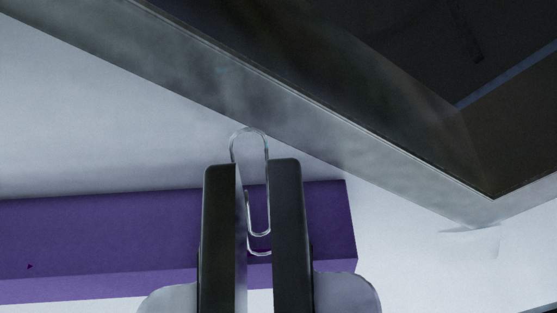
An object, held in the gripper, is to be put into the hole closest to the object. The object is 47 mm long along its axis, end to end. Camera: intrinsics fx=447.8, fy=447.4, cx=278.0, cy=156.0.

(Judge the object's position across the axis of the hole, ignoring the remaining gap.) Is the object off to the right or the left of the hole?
It's off to the right.
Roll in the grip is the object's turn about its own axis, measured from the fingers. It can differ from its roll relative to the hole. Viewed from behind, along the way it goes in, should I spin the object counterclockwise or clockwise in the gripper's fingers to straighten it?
clockwise
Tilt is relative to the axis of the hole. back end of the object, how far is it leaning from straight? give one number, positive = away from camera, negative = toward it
+11°
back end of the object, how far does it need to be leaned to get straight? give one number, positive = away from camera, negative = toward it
-11°
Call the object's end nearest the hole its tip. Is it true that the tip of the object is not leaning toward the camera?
No
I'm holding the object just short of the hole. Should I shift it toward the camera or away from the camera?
I should shift it away from the camera.
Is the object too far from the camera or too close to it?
Too close to the camera, by 1.6 mm.
